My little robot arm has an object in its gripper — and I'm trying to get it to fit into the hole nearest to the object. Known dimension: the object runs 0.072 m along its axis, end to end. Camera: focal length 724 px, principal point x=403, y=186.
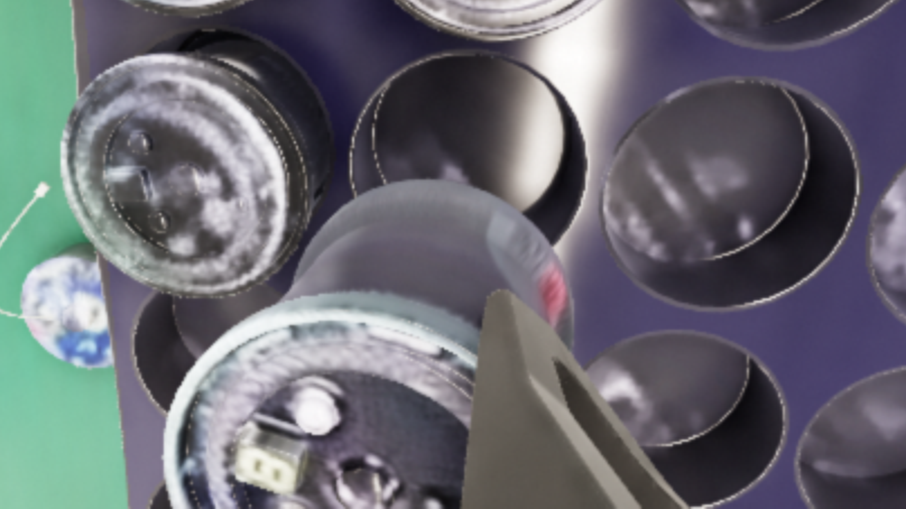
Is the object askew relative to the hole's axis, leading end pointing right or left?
Right
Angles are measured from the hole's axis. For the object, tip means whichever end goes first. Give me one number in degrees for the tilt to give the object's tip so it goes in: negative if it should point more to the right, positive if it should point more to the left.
+5°
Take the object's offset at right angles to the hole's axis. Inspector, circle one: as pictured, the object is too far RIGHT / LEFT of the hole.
Left
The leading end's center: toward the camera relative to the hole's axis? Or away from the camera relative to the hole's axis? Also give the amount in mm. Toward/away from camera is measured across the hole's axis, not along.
Away, 20.9 mm
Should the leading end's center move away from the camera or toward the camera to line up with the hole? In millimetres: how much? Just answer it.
Toward, 20.9 mm
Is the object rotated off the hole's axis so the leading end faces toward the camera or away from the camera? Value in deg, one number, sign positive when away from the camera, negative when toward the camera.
2
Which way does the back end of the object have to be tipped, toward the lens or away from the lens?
Away from the lens
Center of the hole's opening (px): x=466, y=171
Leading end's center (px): x=433, y=307
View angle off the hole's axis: 19°
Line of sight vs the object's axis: 29°
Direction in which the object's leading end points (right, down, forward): [0.21, -0.30, 0.93]
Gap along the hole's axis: 50.0 mm
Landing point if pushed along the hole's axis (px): x=446, y=230
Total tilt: 6°
